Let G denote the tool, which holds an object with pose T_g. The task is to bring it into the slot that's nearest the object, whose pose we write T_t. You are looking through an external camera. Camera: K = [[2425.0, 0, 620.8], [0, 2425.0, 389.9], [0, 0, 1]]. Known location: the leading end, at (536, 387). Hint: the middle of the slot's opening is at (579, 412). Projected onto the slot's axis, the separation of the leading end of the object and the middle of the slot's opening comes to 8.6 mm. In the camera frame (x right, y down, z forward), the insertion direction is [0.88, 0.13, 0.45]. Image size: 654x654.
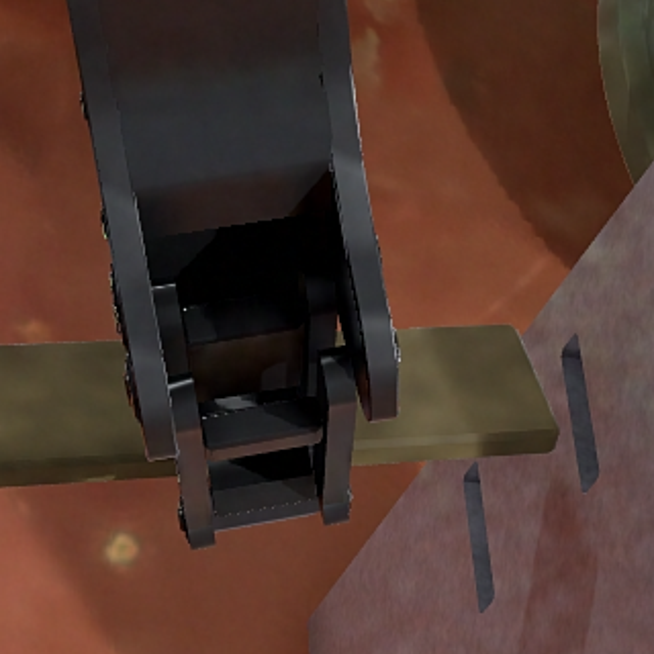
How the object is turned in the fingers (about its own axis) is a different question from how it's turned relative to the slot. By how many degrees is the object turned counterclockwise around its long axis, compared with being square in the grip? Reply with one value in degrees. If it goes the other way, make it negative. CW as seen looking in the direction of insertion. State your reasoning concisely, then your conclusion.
Across its leading end, its midline runs from (533, 399) to (539, 375)
Square in the fingers, that would run from (532, 396) to (540, 378)
So it's rolled about 15° counterclockwise
So: 15

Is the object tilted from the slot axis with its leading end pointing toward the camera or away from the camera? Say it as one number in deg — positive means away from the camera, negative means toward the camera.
-4

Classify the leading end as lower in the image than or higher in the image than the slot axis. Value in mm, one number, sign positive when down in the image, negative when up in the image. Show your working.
Leading end at (536, 387), slot at (579, 412)
Gap along the axis ≈ 8.6 mm
Pushed straight in, it lands at (593, 395)
Its miss has a component of 18.7 px up in the image
Scale that way ≈ 7.25 px/mm
Offset = 18.7 / 7.25 = 2.6 mm
So: -2.6

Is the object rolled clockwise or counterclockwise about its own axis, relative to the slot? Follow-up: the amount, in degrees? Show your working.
Across its leading end, its midline runs from (533, 399) to (539, 375)
Matched to the slot, that would run from (532, 395) to (540, 378)
So it's rolled about 15° counterclockwise
So: counterclockwise, 15°

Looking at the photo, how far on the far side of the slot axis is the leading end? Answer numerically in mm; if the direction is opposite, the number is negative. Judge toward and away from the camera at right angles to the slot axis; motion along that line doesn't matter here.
-3.4

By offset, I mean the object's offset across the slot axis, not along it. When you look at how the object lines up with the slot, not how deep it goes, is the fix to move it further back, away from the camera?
Yes

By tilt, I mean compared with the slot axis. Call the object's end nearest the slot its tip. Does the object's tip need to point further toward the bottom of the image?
Yes
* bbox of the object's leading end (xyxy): [511, 323, 562, 452]
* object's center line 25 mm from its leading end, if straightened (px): (364, 361)
